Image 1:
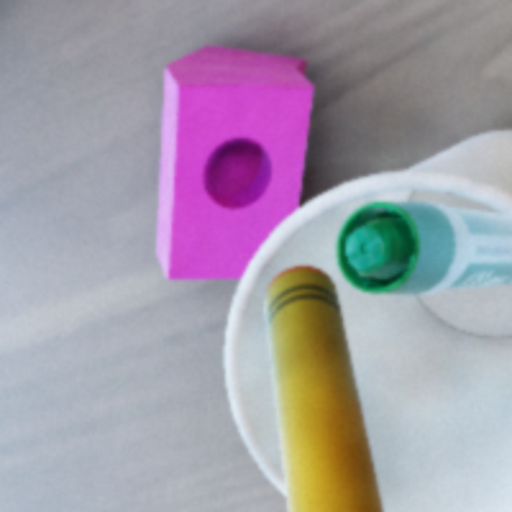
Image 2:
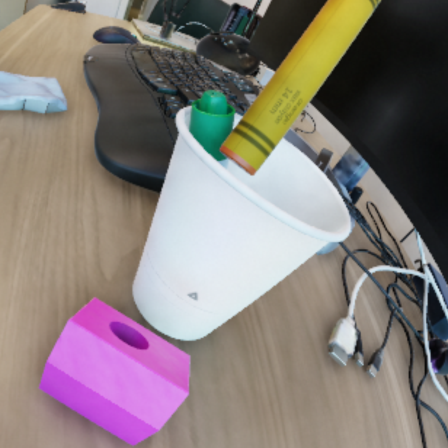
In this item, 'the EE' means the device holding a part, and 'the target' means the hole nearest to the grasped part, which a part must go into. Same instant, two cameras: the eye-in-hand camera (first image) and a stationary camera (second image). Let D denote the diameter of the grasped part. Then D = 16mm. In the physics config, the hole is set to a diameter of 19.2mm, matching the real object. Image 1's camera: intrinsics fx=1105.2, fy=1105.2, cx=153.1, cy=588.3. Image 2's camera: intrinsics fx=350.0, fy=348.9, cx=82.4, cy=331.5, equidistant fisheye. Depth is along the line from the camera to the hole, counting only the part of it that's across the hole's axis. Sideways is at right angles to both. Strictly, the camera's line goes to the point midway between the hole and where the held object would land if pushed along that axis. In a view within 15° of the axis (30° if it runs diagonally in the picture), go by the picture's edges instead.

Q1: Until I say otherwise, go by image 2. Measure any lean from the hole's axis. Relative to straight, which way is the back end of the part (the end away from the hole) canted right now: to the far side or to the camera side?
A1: Camera side

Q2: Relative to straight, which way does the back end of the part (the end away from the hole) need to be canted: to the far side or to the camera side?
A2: Far side

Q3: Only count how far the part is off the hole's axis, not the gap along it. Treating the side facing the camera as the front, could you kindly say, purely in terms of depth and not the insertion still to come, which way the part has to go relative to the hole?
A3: Toward the back

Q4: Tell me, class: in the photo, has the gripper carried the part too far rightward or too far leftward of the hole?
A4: It has carried it too far rightward.

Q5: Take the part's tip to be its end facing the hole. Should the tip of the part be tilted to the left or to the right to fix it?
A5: The tip should be tilted to the right.

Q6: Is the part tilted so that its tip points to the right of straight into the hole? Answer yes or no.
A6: no

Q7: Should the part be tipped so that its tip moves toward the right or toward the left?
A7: Its tip should move toward the right.
